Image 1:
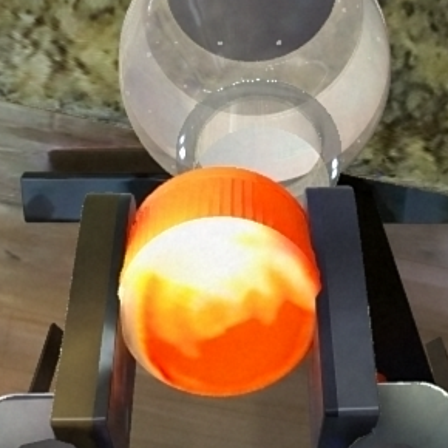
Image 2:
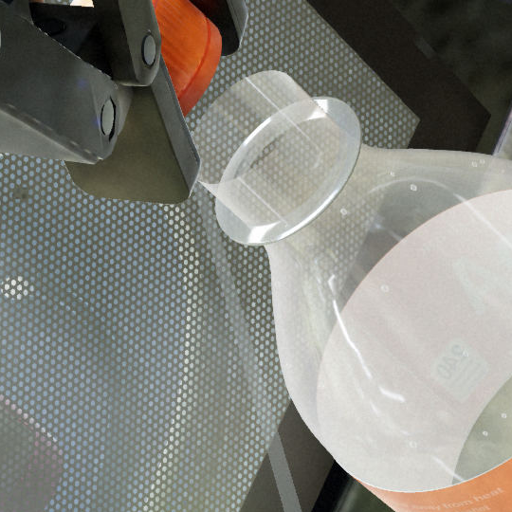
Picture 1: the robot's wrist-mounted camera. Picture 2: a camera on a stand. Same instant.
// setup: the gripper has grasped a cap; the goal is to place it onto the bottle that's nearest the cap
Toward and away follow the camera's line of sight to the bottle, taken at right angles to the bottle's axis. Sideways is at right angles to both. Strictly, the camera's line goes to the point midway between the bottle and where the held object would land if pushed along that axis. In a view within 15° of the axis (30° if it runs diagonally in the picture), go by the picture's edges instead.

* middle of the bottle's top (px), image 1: (259,159)
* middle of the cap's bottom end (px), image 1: (220,253)
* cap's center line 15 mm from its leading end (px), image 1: (220,306)
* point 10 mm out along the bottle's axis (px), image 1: (260,183)
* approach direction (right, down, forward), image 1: [-0.02, -0.35, 0.94]
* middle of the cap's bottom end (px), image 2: (156,86)
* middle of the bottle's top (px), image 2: (284,167)
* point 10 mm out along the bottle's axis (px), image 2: (251,136)
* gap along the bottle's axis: 35 mm
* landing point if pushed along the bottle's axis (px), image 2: (274,196)
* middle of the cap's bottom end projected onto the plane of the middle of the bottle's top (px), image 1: (225,158)
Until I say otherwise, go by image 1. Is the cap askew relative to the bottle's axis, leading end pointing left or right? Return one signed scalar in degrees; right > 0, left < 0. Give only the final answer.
-1
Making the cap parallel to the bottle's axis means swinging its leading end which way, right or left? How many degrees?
right, 1°
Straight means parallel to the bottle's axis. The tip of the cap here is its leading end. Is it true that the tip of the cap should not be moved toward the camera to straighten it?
No
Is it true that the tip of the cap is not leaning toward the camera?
Yes
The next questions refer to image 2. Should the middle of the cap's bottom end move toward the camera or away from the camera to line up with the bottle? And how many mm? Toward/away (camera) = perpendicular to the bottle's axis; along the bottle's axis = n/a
away, 4 mm
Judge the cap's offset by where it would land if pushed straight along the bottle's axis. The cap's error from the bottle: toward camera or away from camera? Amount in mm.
Toward camera, 4 mm.
